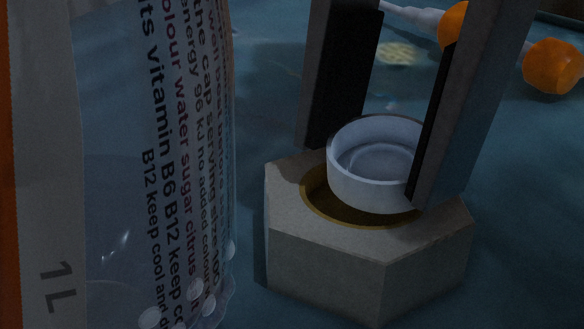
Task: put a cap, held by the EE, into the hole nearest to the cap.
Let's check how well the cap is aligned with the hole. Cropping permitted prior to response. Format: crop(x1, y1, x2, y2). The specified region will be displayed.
crop(220, 30, 510, 320)
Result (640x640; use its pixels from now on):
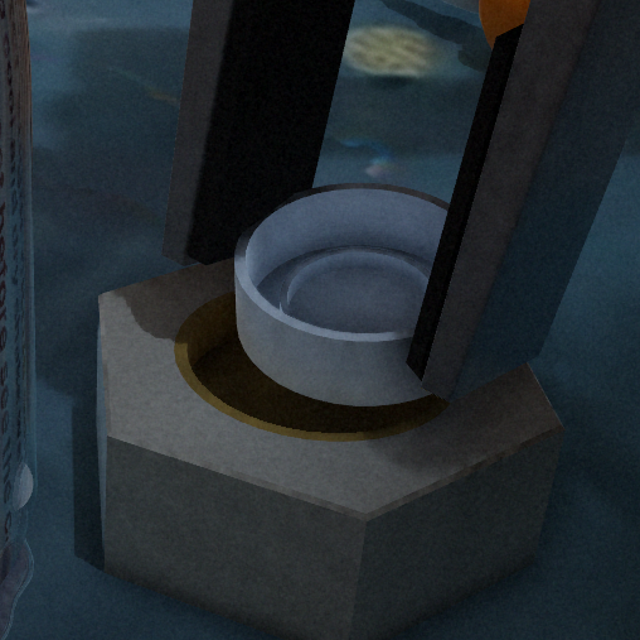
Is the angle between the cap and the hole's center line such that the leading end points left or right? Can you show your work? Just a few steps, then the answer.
Leading end at (360, 324)
10 mm back along its center line: (362, 268)
If it were straight, that would be at (368, 262)
The difference has a component of 5.7 px left
At about 7.52 px/mm, that's 5.7 / 7.52 = 0.8 mm
Its upper end leans asin(0.8 / 10) = 5° that way, so its leading end points right
Final answer: right
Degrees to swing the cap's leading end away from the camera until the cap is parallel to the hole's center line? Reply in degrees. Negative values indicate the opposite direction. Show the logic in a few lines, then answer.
Leading end at (360, 324)
10 mm back along its center line: (362, 268)
If it were straight, that would be at (368, 262)
The difference has a component of 6.0 px towards the camera
At about 3.58 px/mm, that's 6.0 / 3.58 = 1.7 mm
Its upper end leans asin(1.7 / 10) = 10° that way, so its leading end points away from the camera
Final answer: -10
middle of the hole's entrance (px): (316, 354)
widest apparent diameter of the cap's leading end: 249 px
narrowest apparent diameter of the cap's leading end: 161 px
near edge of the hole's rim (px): (305, 430)
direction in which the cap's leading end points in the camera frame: [0.07, 0.77, 0.63]
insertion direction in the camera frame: [-0.04, 0.86, 0.51]
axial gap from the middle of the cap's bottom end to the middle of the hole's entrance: 5.2 mm
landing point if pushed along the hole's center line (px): (355, 356)
